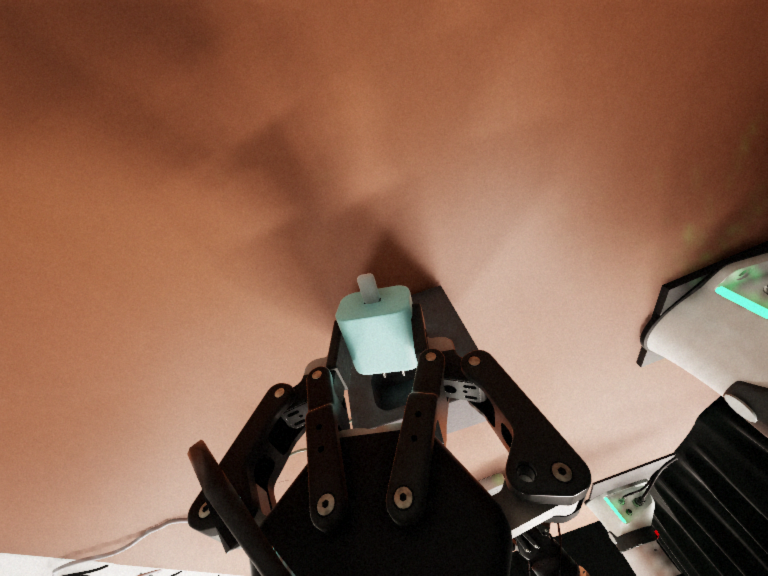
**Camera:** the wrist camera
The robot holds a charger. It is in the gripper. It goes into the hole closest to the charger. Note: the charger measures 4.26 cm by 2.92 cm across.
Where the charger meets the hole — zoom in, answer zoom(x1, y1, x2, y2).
zoom(270, 270, 490, 490)
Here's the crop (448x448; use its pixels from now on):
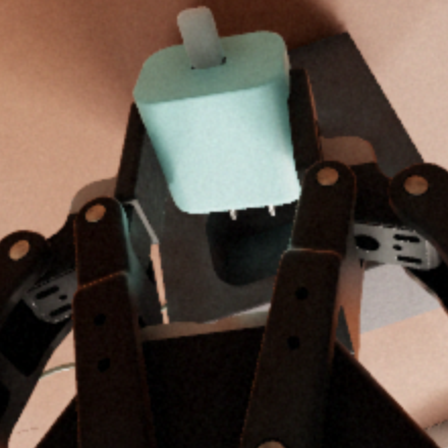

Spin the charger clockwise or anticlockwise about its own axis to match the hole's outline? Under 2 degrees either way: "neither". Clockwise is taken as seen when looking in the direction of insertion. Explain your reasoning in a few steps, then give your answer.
Across its leading end, its midline runs from (232, 213) to (275, 208)
Matched to the hole, that would run from (232, 217) to (274, 204)
So it's rolled about 15° clockwise
=> Anticlockwise

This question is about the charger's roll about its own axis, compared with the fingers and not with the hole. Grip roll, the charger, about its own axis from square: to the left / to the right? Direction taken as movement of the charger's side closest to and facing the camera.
Left

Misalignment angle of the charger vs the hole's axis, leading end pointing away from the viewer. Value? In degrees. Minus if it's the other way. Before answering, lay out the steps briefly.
Leading end at (253, 211)
50 mm back along its center line: (215, 85)
If it were straight, that would be at (214, 111)
The difference has a component of 26.3 px away from the viewer
At about 2.56 px/mm, that's 26.3 / 2.56 = 10.3 mm
Its back end leans asin(10.3 / 50) = 12° that way, so its leading end points toward the viewer
=> -12

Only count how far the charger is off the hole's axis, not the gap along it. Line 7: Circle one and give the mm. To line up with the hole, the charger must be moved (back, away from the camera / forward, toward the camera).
Back, away from the camera, 2.4 mm

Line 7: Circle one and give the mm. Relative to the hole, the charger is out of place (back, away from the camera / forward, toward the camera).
Forward, toward the camera, 2.4 mm

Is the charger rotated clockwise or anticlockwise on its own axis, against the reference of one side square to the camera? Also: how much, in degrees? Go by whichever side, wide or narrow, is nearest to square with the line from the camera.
Clockwise, 16 degrees

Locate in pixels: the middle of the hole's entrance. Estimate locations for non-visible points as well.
(273, 227)

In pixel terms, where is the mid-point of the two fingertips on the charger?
(224, 101)

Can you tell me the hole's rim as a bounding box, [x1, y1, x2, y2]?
[205, 176, 345, 285]

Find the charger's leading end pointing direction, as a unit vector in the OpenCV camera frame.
[0.24, 0.85, 0.47]

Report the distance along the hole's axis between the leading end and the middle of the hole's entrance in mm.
17.0 mm
